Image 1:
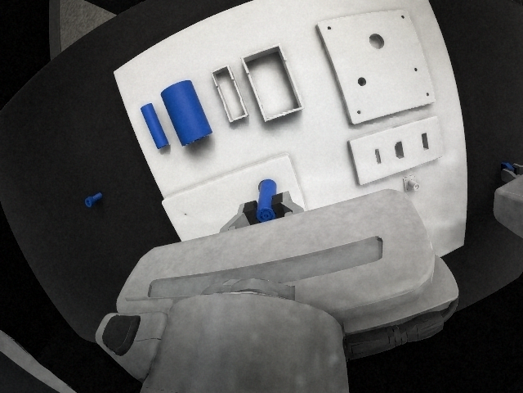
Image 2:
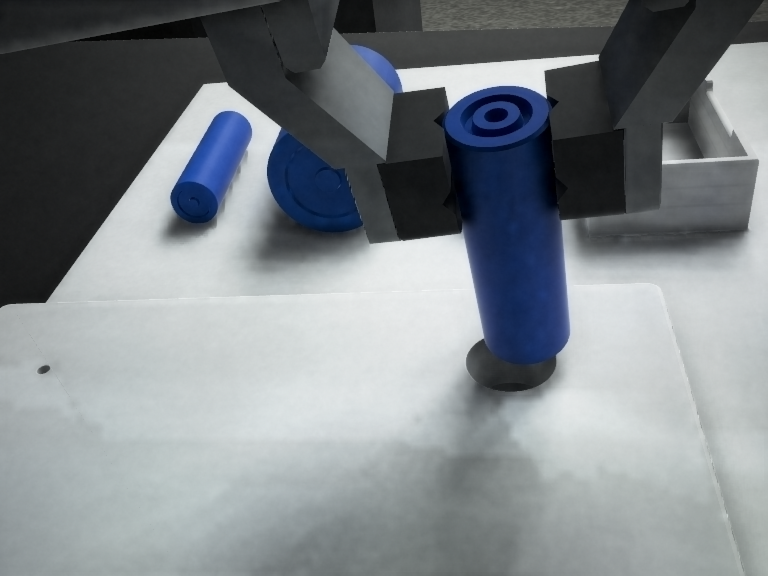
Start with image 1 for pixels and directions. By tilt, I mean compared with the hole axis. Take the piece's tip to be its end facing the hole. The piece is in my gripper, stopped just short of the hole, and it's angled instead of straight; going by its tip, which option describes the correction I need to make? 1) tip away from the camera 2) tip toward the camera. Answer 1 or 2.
1
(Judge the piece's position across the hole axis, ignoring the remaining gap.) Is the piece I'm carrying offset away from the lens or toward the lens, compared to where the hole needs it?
It's offset toward the lens.
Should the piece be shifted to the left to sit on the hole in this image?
Yes
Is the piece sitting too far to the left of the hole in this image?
No
